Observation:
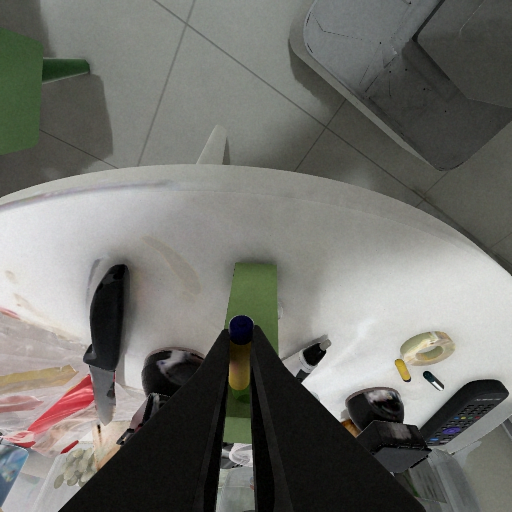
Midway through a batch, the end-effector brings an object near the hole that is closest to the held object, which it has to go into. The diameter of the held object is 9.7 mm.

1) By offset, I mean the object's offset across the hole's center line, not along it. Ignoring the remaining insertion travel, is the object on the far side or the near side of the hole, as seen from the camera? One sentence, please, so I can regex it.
It is on the far side.

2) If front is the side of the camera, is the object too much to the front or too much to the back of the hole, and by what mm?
Too much to the back, 0.8 mm.

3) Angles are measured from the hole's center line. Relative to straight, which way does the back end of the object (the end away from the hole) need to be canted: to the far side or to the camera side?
Camera side

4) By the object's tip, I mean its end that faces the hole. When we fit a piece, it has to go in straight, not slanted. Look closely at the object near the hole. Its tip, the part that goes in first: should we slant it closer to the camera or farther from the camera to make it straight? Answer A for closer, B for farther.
B

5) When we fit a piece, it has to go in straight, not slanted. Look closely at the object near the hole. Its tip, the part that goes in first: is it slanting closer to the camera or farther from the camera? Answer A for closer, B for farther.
A

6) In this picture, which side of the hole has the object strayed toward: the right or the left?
It has strayed toward the left.

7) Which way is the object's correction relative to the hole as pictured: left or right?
Right
